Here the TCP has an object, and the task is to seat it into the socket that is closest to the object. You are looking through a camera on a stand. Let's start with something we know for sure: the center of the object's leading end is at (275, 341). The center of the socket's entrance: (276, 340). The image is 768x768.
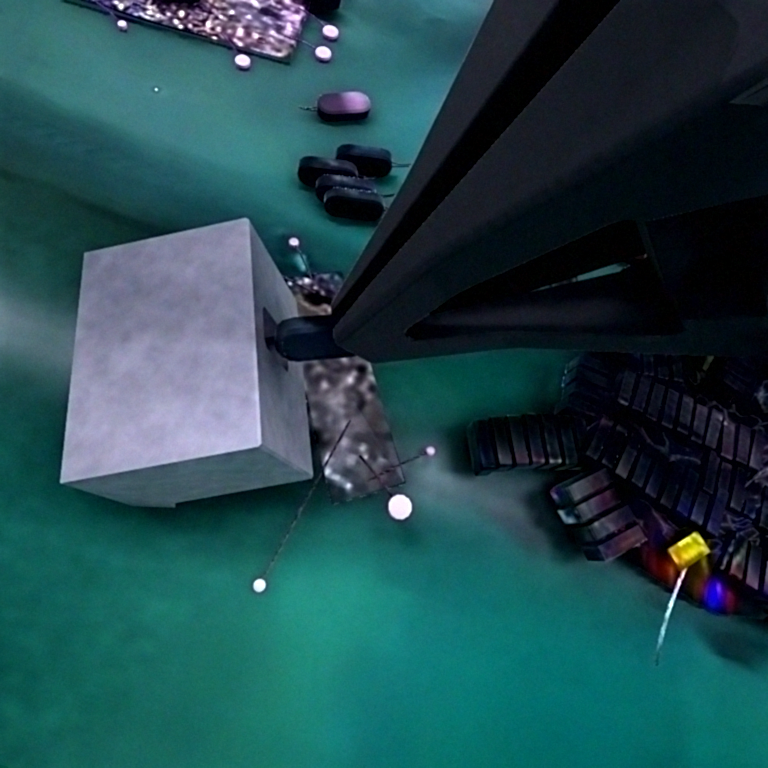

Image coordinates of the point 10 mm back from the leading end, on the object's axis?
(320, 338)

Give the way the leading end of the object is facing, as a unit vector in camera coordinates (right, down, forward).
[-0.99, 0.09, -0.11]

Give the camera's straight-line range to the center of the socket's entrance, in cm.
11.0 cm

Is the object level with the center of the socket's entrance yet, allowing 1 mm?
Yes

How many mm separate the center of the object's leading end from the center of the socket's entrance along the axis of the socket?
0.4 mm

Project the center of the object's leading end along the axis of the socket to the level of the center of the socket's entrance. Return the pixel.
(273, 342)

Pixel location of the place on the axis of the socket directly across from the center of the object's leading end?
(278, 340)

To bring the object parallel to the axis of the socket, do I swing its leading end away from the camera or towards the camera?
Away

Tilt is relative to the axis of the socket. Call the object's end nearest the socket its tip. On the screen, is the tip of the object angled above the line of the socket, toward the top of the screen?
Yes

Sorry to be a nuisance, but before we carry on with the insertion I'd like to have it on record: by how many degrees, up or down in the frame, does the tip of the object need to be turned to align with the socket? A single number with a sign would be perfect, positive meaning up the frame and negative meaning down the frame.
-7°

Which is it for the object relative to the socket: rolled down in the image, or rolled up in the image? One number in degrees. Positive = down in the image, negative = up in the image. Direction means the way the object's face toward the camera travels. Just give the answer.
-16

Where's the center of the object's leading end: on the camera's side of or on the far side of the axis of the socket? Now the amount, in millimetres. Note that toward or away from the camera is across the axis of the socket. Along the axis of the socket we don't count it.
2.6 mm to the camera's side

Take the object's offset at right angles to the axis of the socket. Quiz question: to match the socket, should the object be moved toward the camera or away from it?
Away from it

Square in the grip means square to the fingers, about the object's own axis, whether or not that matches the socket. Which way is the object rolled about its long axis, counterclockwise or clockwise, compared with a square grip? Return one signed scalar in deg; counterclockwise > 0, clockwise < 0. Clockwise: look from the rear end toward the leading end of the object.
-10
